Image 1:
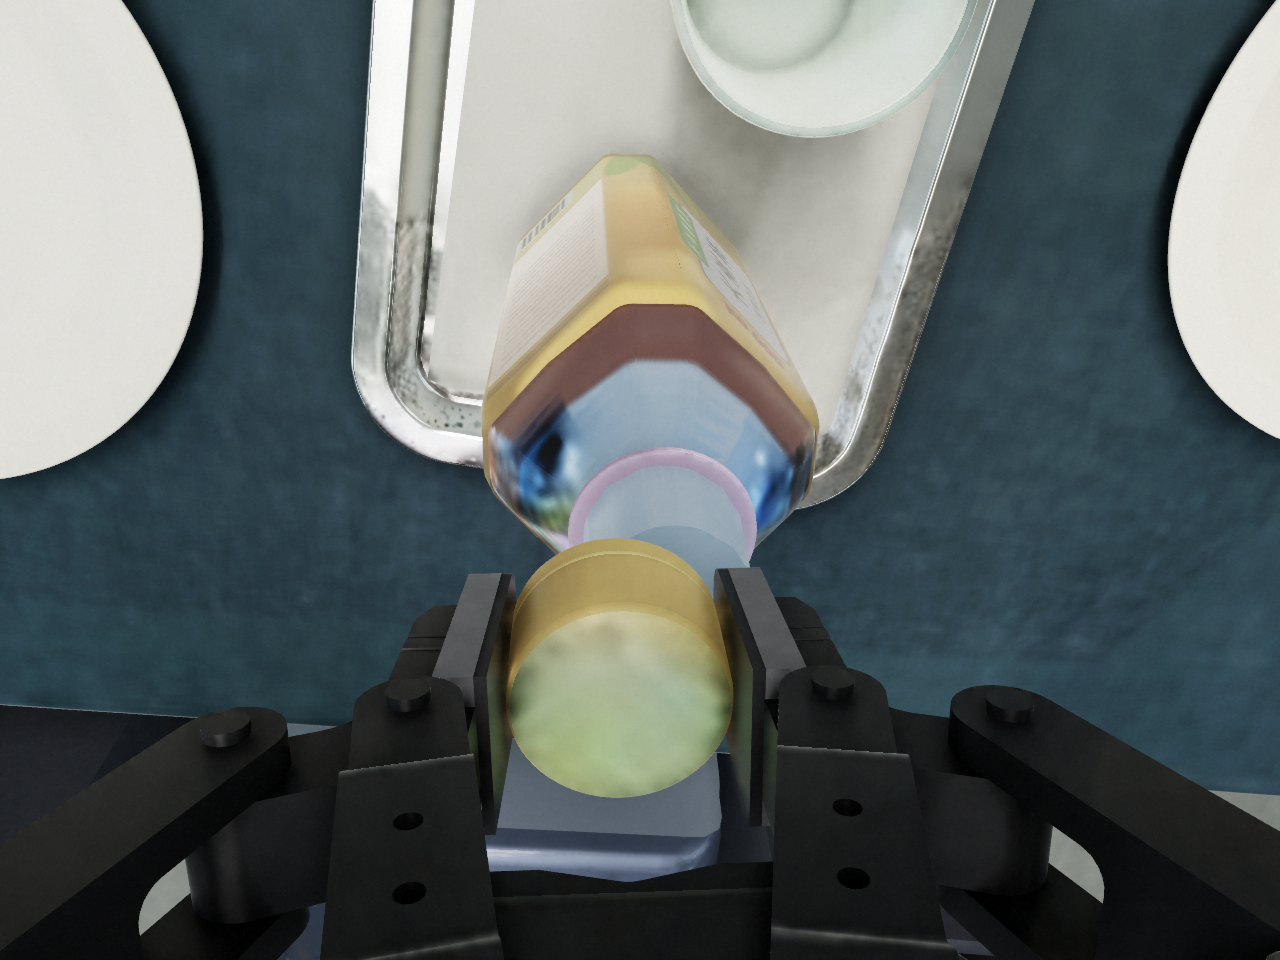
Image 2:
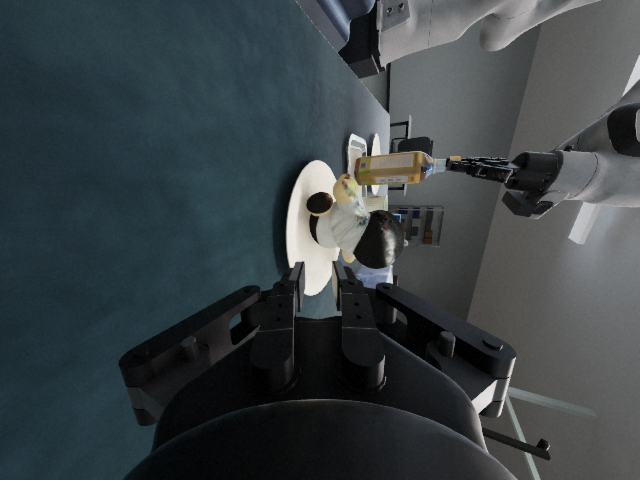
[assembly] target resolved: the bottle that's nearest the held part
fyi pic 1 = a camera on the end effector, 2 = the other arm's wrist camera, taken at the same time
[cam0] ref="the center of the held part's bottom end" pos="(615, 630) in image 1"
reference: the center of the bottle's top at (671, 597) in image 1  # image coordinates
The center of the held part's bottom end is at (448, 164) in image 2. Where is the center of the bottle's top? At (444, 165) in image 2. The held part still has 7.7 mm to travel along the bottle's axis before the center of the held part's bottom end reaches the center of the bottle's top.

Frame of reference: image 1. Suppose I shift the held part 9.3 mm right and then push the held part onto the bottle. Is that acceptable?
Not yet. Tilt the held part's tail end 5 deg to the far side, pivoting on its leading end. Then make that move, and push it straight on.

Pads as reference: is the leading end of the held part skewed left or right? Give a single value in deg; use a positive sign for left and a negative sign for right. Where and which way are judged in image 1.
1

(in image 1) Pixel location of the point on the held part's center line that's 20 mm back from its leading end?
(619, 704)

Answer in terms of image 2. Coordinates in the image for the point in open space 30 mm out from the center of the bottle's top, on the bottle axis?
(460, 164)

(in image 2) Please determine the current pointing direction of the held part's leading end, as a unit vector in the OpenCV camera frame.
[-0.91, -0.16, 0.37]

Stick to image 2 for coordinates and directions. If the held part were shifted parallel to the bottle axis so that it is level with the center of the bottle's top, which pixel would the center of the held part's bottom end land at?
(444, 164)

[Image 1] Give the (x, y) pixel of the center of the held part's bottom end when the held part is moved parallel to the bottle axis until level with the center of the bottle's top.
(614, 602)
